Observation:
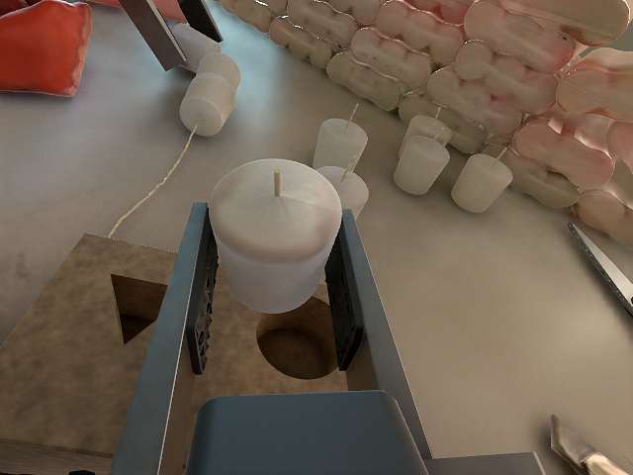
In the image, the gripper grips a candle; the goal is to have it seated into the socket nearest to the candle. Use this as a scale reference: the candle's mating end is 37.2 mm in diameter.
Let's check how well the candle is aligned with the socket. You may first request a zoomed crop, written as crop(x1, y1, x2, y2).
crop(100, 70, 440, 410)
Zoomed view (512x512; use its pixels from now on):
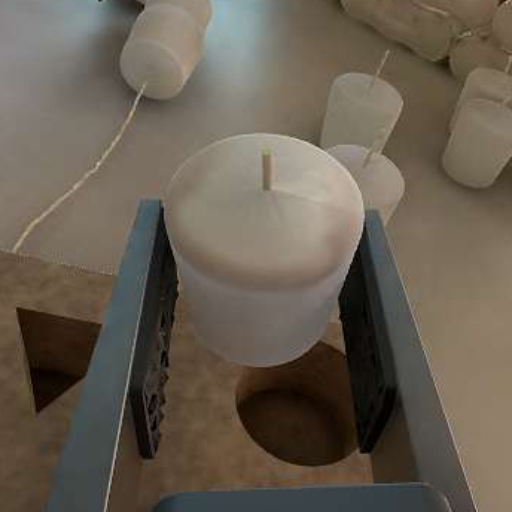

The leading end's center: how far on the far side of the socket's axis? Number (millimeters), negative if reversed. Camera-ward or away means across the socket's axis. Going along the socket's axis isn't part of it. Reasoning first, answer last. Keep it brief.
Leading end at [261, 306], socket at [305, 396]
Gap along the axis ≈ 24.1 mm
Pushed straight in, it lands at [246, 360]
Its miss has a component of 14.3 px farther from the camera
Scale that way ≈ 3.2 px/mm
Offset = 14.3 / 3.2 = 4.5 mm
Final answer: 4.5

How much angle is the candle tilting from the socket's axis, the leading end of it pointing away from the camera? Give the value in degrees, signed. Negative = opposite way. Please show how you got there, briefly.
Leading end at [261, 306]
50 mm back along its center line: [268, 155]
If it were straight, that would be at [308, 138]
The difference has a component of 25.4 px closer to the camera
At about 3.31 px/mm, that's 25.4 / 3.31 = 7.7 mm
Its top leans asin(7.7 / 50) = 9° that way, so its leading end points farther from the camera
Final answer: 9

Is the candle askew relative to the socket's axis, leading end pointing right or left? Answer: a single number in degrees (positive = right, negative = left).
6
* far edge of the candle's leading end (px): [281, 254]
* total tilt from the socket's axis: 11 deg
